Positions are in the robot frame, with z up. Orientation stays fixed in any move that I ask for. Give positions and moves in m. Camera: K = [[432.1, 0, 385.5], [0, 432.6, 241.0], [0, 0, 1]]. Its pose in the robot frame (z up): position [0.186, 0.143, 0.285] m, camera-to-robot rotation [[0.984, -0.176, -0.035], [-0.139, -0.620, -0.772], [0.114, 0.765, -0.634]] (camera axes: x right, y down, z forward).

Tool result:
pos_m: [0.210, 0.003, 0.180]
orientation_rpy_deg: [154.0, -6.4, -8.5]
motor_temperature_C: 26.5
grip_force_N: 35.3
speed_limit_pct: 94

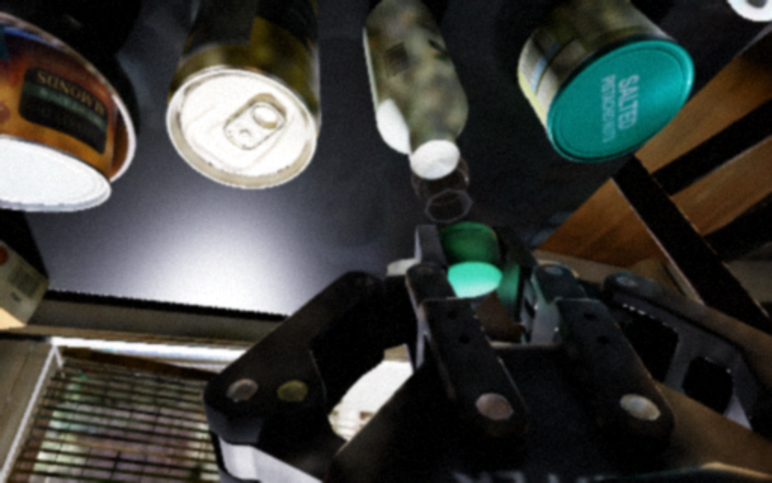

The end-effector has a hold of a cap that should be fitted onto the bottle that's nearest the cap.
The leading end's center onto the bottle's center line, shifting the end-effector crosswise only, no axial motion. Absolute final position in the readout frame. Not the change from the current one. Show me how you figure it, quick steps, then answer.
Now at [0.210, 0.003, 0.180]
Move by [-0.002, 0.000, 0.000]
x: 0.210 - 0.002 = 0.208
y: 0.003 + 0.000 = 0.003
z: 0.180 + 0.000 = 0.180
=> [0.208, 0.003, 0.180]
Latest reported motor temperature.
26.5 C
